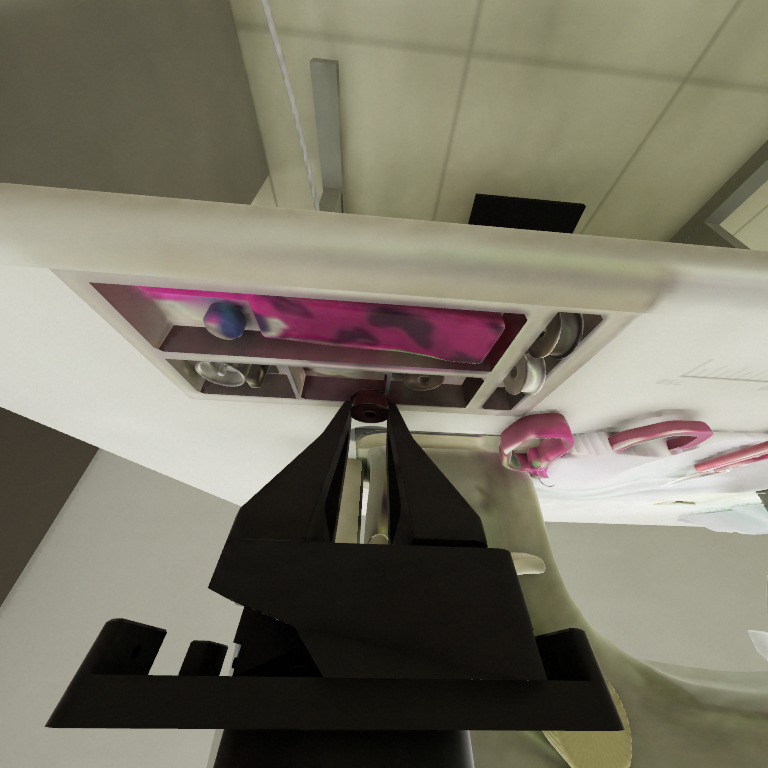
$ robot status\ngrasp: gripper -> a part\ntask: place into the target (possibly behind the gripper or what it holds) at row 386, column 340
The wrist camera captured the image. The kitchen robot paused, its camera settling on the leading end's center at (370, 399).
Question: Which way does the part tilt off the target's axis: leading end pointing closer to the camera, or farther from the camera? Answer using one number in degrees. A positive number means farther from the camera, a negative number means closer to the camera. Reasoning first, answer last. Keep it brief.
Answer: If it were straight, the part would be seen about 61° from end-on
It's seen about 60° from end-on
Its back end leans 61 - 60 = 1° closer to the camera, so its leading end points farther from the camera
So: 1
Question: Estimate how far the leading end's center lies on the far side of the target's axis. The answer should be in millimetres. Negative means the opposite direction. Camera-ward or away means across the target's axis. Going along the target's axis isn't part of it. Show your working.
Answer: Leading end at (370, 399), target at (340, 386)
Gap along the axis ≈ 0.8 mm
Pushed straight in, it lands at (370, 398)
Its miss has a component of 9.1 px farther from the camera
Scale that way ≈ 1.01 px/mm
Offset = 9.1 / 1.01 = 9.0 mm
So: 9.0
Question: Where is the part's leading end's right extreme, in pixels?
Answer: (390, 401)
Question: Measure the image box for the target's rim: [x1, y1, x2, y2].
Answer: [287, 366, 388, 403]
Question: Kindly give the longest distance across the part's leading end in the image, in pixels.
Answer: 40 px
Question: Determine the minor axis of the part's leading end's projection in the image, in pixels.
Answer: 20 px
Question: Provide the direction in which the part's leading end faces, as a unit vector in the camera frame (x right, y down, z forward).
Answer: [0.04, -0.83, 0.56]
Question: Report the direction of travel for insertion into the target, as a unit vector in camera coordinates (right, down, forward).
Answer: [0.02, -0.84, 0.54]
